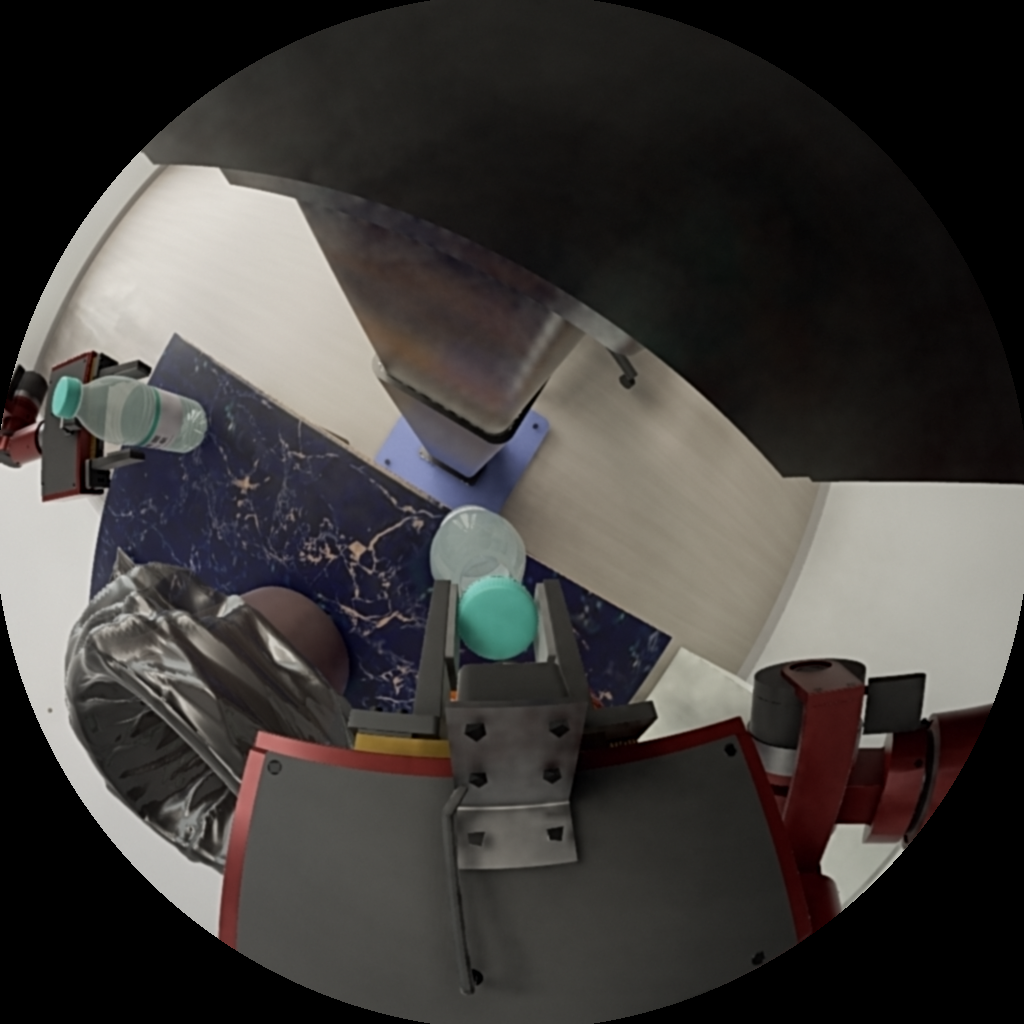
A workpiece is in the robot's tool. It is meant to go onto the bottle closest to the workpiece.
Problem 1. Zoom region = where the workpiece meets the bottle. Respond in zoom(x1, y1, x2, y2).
zoom(430, 520, 580, 670)
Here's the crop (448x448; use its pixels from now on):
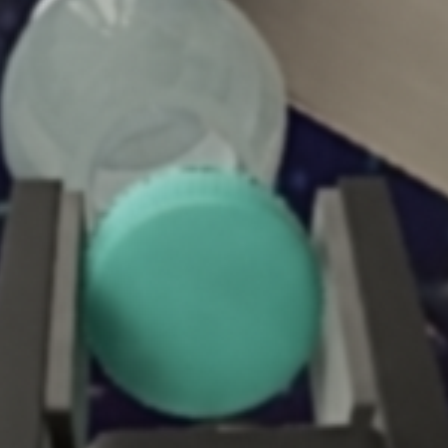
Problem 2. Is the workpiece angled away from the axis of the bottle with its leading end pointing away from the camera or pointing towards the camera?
away
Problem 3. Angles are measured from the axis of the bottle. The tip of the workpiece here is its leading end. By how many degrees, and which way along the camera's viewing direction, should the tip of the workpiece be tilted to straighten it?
4.7° toward the camera
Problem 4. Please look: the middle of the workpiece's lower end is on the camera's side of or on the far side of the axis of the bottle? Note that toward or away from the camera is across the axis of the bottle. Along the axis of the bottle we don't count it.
far side
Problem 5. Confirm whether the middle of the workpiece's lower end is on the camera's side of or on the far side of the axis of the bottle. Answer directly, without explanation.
far side
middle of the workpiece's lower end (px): (198, 276)
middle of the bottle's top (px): (165, 180)
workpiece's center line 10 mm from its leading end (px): (202, 295)
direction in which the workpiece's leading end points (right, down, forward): [-0.09, 0.01, 1.00]
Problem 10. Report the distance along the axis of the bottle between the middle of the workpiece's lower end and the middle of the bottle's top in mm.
Unclear when looking along the axis: roughly 17 to 37 mm. A look from the side would settle it.
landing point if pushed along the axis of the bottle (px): (180, 222)
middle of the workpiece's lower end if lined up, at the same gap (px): (181, 227)
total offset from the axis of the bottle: 8 mm
